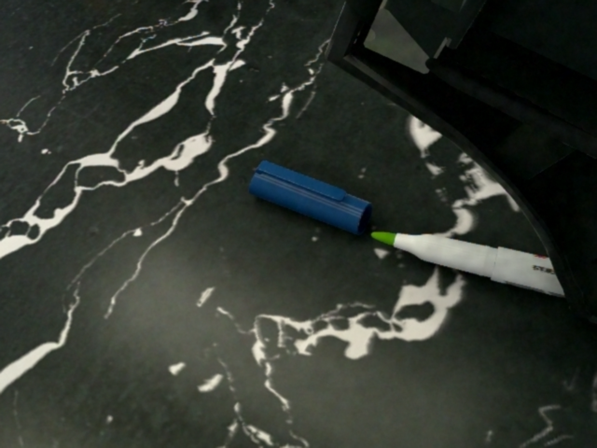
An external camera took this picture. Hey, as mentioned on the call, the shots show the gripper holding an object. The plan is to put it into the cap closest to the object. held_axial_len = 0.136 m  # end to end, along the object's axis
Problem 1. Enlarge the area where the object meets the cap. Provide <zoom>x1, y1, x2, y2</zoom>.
<zoom>310, 160, 470, 320</zoom>
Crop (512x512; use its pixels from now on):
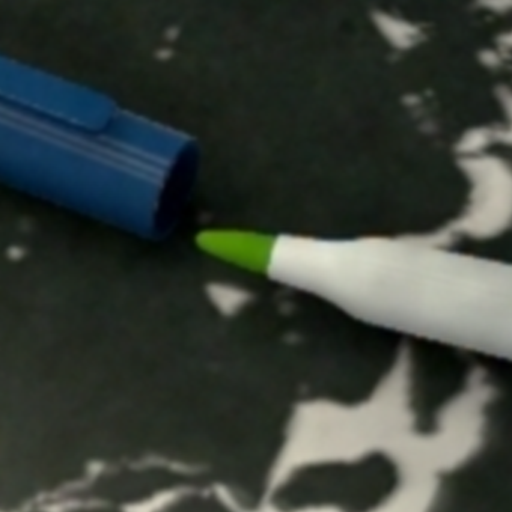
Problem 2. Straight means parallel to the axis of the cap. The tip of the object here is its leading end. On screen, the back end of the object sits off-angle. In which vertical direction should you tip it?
Down
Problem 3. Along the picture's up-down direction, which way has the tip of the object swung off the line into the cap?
Downward
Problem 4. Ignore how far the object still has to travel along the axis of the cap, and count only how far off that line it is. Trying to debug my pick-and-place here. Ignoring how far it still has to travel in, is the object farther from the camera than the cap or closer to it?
Closer
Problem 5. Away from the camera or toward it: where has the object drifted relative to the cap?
Toward it
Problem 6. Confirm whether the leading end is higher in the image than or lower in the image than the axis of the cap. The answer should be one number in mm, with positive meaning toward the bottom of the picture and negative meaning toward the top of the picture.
3.6
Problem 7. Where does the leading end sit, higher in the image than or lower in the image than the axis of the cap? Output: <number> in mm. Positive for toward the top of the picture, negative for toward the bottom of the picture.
-3.6
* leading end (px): (196, 238)
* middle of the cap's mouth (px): (176, 190)
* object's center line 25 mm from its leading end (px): (457, 299)
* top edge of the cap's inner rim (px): (194, 145)
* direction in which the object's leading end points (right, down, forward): [-0.93, -0.22, 0.30]
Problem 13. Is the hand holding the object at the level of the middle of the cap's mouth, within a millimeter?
no
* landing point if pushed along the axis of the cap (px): (154, 221)
